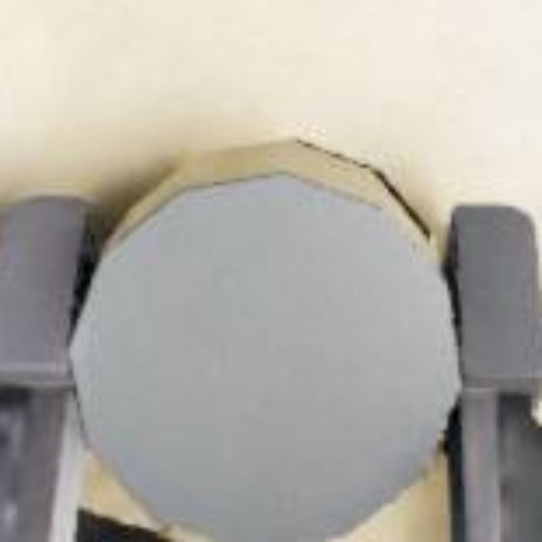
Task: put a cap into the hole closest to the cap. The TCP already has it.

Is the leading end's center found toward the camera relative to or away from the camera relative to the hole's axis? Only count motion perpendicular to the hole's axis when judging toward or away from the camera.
Toward
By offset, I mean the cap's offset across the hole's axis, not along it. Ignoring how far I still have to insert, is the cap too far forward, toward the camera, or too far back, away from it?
It's too far forward.
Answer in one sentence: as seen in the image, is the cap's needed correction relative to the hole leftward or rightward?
Its needed correction is rightward.
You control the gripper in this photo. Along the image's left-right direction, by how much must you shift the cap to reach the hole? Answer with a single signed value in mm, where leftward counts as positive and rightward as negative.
-0.6 mm
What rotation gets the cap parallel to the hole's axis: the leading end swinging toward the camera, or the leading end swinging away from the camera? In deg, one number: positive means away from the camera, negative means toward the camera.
-1
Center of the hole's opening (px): [277, 307]
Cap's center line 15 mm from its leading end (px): [267, 345]
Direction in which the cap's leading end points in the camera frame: [-0.01, -0.16, 0.99]
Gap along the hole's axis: 9.8 mm
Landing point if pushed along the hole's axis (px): [274, 281]
